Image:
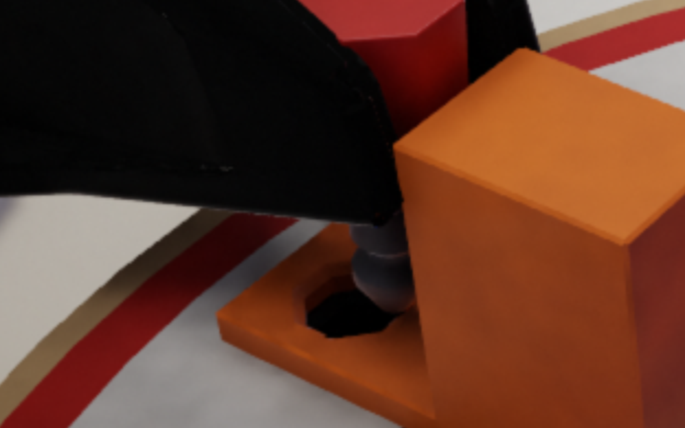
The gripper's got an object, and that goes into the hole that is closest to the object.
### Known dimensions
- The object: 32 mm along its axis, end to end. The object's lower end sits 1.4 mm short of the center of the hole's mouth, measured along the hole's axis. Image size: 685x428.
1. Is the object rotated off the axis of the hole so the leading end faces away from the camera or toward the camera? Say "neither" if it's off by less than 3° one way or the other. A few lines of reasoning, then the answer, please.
If it were straight, the object would be seen about 49° from end-on
It's seen about 45° from end-on
Its top leans 49 - 45 = 4° toward the camera, so its leading end points away from the camera
Final answer: Away

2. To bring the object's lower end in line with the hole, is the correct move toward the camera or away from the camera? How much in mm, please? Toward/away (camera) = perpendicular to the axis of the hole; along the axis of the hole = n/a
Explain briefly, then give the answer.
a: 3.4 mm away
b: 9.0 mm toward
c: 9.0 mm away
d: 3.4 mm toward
Leading end at [395, 304], hole at [353, 297]
Gap along the axis ≈ 1.4 mm
Pushed straight in, it lands at [397, 317]
Its miss has a component of 28.2 px toward the camera
Scale that way ≈ 8.38 px/mm
Offset = 28.2 / 8.38 = 3.4 mm
Final answer: a

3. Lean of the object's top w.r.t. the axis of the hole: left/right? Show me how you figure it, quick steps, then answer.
Leading end at [395, 304]
20 mm back along its center line: [382, 108]
If it were straight, that would be at [360, 98]
The difference has a component of 19.3 px right
At about 14.25 px/mm, that's 19.3 / 14.25 = 1.4 mm
Its top leans asin(1.4 / 20) = 4° that way, so its leading end points left
Final answer: Right
